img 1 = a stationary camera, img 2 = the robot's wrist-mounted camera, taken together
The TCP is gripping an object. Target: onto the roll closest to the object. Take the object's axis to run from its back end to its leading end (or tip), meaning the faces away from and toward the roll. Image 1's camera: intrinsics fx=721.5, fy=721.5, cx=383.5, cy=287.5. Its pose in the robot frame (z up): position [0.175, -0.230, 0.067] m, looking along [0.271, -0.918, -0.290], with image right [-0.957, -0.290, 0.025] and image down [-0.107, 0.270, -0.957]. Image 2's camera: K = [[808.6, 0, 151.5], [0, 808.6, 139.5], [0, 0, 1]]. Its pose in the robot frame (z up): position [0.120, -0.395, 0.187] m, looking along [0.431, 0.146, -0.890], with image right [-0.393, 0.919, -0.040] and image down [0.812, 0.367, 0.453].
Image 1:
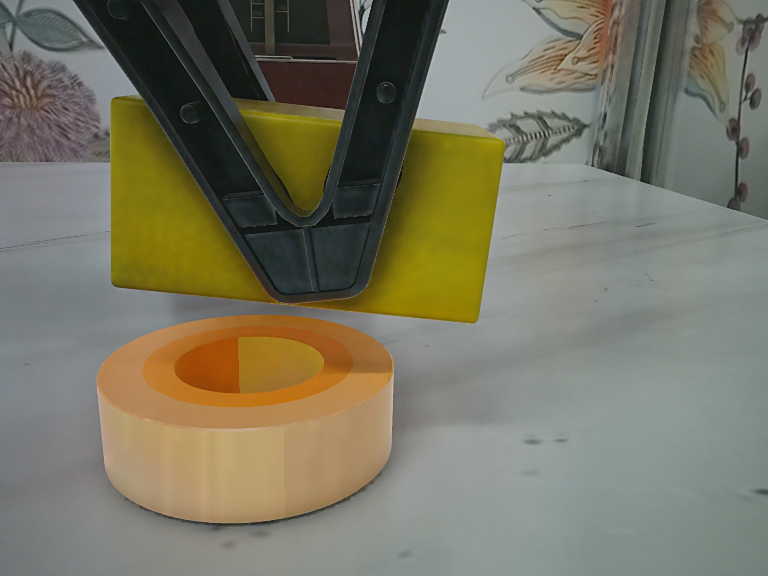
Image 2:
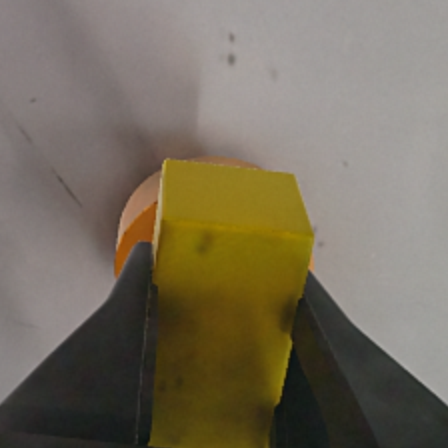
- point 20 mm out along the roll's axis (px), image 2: (215, 323)
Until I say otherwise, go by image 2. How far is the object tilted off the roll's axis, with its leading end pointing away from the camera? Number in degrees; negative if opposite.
5
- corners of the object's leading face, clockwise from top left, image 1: (108, 288), (164, 243), (459, 274), (478, 326)
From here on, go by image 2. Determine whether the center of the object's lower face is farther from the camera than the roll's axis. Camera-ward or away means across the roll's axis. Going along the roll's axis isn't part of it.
no
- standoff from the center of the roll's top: 14.5 mm
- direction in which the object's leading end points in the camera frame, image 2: [0.03, -0.38, 0.92]
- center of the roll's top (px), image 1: (250, 360)
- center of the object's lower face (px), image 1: (305, 280)
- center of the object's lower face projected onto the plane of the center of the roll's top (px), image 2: (210, 240)
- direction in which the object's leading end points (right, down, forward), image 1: [-0.11, 0.95, 0.29]
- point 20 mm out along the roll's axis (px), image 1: (247, 251)
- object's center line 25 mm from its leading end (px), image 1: (316, 136)
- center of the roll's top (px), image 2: (213, 272)
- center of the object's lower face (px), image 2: (211, 275)
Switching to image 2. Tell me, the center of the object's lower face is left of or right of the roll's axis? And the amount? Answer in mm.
left, 0.4 mm
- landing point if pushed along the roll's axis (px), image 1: (305, 357)
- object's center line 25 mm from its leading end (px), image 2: (216, 339)
